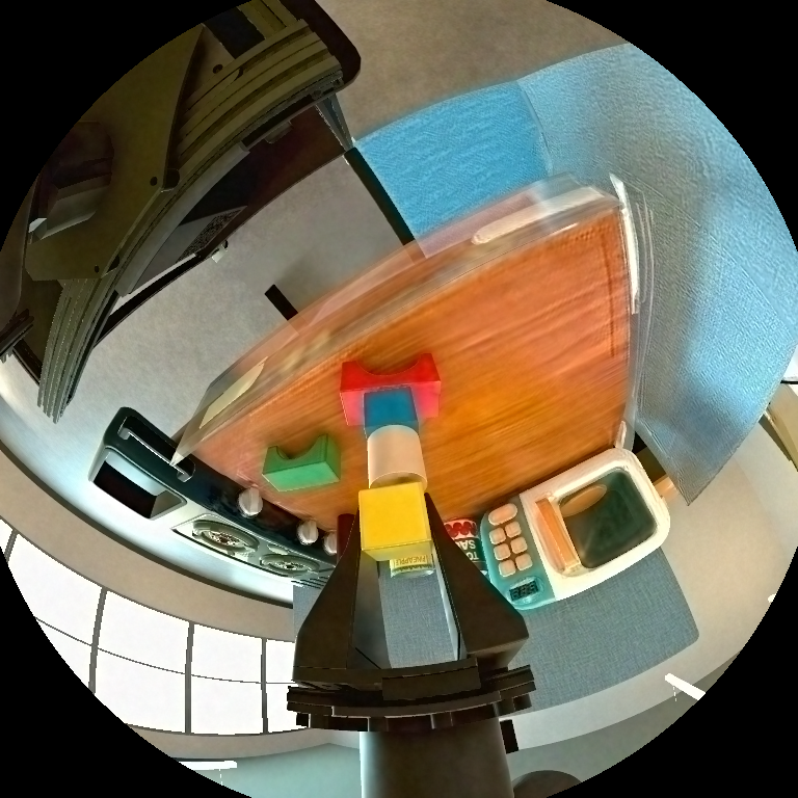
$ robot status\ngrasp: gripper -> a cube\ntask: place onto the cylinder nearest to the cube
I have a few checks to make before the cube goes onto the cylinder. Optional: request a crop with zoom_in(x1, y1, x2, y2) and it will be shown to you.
zoom_in(330, 420, 480, 570)
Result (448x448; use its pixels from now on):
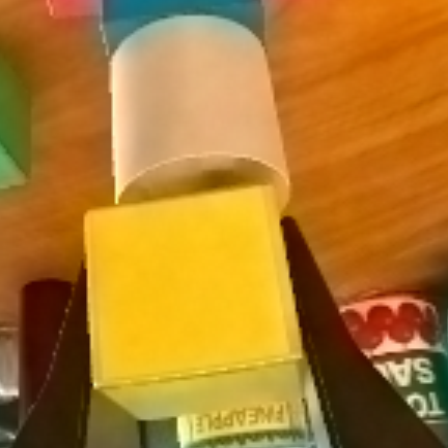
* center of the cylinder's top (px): x=204, y=204
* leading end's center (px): x=192, y=229
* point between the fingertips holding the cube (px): x=201, y=254
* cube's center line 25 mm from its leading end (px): x=210, y=375
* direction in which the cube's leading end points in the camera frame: [-0.12, -0.74, 0.66]
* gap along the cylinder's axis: 3.1 mm
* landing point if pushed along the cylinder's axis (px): x=190, y=213
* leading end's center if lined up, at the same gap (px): x=205, y=220

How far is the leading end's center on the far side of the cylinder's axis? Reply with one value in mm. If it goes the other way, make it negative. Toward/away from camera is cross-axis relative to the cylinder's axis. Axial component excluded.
+2.6

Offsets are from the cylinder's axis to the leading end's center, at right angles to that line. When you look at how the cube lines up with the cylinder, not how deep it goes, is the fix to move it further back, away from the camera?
No

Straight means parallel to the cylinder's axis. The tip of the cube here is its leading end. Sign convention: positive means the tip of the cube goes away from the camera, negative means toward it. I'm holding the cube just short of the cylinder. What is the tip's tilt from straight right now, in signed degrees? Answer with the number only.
-7

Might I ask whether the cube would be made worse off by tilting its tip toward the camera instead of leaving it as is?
Yes

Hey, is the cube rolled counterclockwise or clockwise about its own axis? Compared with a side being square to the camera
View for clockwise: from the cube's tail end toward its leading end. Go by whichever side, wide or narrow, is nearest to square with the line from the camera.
counterclockwise

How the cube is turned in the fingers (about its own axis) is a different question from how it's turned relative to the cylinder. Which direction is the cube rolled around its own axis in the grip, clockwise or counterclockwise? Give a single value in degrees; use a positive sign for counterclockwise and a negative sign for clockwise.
+1

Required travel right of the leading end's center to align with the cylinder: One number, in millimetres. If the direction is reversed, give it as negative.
+2.4
